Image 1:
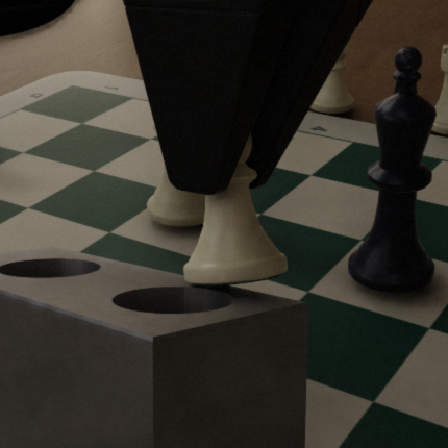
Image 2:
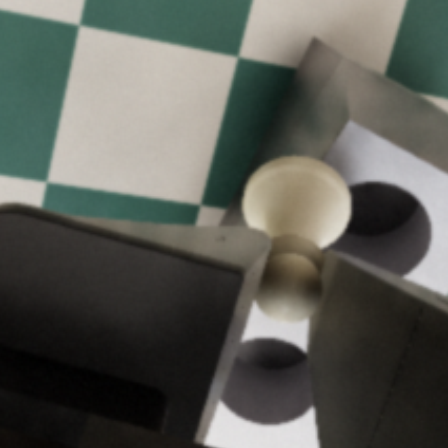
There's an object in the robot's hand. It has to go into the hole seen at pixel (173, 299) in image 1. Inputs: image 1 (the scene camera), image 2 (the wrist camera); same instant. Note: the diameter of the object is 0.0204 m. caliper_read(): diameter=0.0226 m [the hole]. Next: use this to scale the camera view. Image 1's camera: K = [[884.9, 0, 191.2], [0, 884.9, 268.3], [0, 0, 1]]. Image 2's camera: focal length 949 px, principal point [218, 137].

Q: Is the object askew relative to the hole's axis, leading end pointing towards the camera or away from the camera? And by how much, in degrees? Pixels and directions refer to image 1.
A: 4 degrees towards

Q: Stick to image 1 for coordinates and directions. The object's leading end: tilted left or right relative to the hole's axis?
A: Right

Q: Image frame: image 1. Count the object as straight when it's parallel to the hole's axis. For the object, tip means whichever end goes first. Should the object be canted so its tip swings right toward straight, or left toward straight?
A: Left

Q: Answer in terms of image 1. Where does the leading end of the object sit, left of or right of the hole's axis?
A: Right

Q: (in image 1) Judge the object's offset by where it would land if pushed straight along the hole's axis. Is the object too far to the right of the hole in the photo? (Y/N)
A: Y

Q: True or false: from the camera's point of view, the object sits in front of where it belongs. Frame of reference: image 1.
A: False

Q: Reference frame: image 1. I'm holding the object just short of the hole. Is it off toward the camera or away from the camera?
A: It's off away from the camera.
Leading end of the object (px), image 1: [236, 278]
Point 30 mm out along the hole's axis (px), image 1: [172, 136]
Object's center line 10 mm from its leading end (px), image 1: [231, 227]
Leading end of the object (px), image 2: [297, 199]
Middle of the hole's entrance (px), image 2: [373, 234]
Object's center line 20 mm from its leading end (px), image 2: [290, 263]
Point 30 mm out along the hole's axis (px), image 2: [382, 321]
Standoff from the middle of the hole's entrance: 2 mm
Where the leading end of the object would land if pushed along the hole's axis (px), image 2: [297, 195]
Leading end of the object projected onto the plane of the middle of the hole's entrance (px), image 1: [236, 286]

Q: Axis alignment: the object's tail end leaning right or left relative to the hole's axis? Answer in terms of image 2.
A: Left

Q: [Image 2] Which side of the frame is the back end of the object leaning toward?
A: Left

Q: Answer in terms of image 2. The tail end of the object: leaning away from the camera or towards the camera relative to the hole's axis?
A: Away

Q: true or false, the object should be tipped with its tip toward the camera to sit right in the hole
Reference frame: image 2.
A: false
